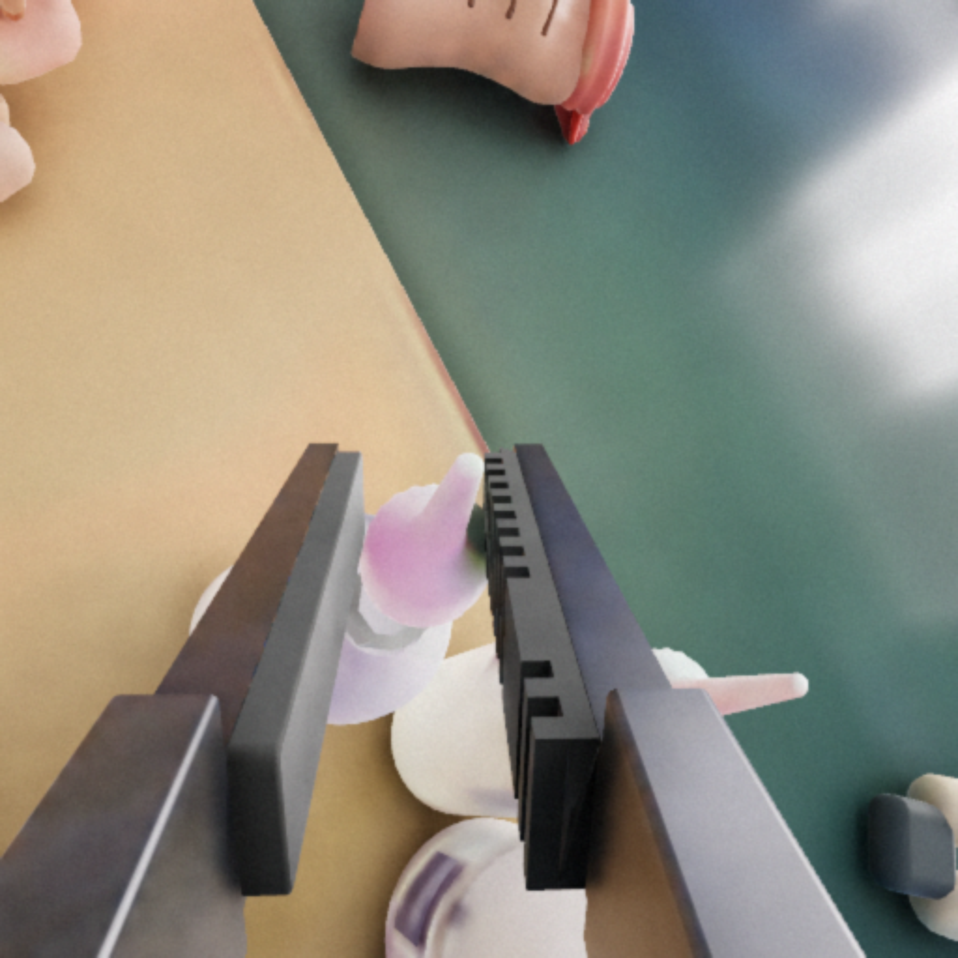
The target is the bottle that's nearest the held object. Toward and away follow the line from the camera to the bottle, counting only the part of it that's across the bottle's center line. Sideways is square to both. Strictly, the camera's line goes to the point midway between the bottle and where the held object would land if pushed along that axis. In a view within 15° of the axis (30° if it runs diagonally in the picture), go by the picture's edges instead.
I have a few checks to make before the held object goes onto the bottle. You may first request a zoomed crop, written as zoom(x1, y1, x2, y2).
zoom(320, 320, 760, 760)
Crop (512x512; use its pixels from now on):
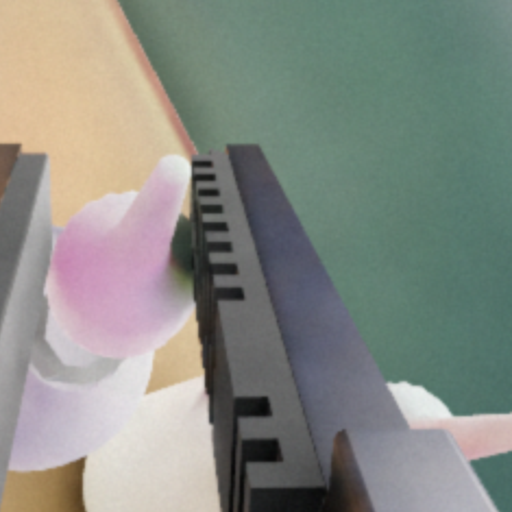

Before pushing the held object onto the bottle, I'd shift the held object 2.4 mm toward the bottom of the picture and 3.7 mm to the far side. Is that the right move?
Not yet. That move goes the wrong way. Tilt the held object's rear end 10.8° toward the bottom of the picture and 7.5° to the far side, pivoting on its leading end. Shift the held object 2.4 mm toward the bottom of the picture and 3.7 mm to the near side. Then guide it straight on.
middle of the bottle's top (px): (84, 327)
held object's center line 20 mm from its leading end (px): (142, 229)
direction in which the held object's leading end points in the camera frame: [-0.18, 0.38, 0.91]
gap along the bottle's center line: 6.0 mm
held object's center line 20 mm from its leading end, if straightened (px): (184, 253)
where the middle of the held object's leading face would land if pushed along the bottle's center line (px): (102, 296)
